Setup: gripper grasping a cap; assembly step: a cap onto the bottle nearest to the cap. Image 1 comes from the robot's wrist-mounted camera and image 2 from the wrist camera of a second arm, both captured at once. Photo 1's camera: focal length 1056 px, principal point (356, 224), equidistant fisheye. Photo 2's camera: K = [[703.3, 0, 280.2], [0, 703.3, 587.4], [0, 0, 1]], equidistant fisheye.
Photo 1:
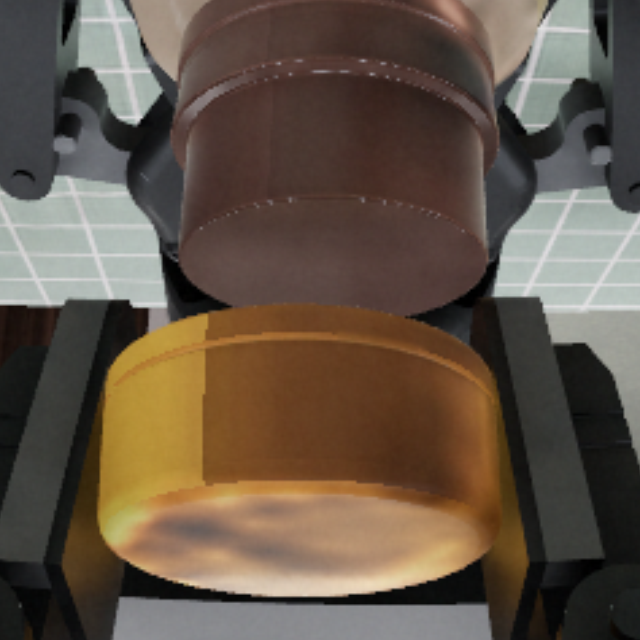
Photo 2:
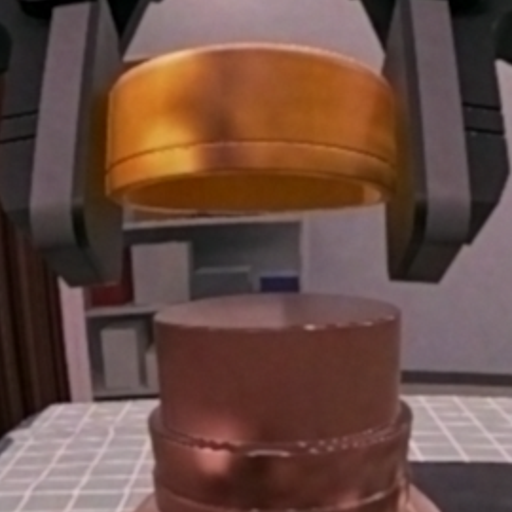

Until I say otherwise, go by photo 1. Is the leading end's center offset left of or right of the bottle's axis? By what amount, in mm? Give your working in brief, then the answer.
Leading end at (299, 398), bottle at (332, 270)
Gap along the axis ≈ 15.7 mm
Pushed straight on, it lands at (302, 259)
Its miss has a component of 30.2 px left
Scale that way ≈ 9.11 px/mm
Offset = 30.2 / 9.11 = 3.3 mm
=> 3.3 mm left
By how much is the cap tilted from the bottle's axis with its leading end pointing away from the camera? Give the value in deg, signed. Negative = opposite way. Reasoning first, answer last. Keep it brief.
If it were straight, the cap would be seen about 73° from end-on
It's seen about 65° from end-on
Its rear end leans 73 - 65 = 8° towards the camera, so its leading end points away from the camera
=> 8
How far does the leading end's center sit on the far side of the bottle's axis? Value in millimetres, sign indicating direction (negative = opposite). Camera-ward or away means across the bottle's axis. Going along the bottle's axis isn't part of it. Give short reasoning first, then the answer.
Photo 1: leading end at (299, 398), bottle at (332, 270)
Photo 2: leading end at (251, 196), bottle at (277, 306)
Let g be the gap along the axis, d the offset away from photo 1's camera, and s the offset to the right in photo 1
s ≈ -3.3 mm
In photo 1 it looks 13.2 mm out along the axis: 0.91 g + 0.41 d + 0.01 s = 13.2
In photo 2 it looks 16.0 mm out along the axis: 0.99 g - 0.13 d = 16.0
Solving: g = 15.8 mm, d = -2.8 mm
=> -2.8
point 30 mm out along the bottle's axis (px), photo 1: (331, 539)
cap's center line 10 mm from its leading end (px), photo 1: (299, 489)
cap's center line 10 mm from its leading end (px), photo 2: (251, 129)
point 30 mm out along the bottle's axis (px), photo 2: (273, 94)
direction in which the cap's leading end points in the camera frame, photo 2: [0.00, 0.92, 0.39]
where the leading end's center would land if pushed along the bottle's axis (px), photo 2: (254, 303)
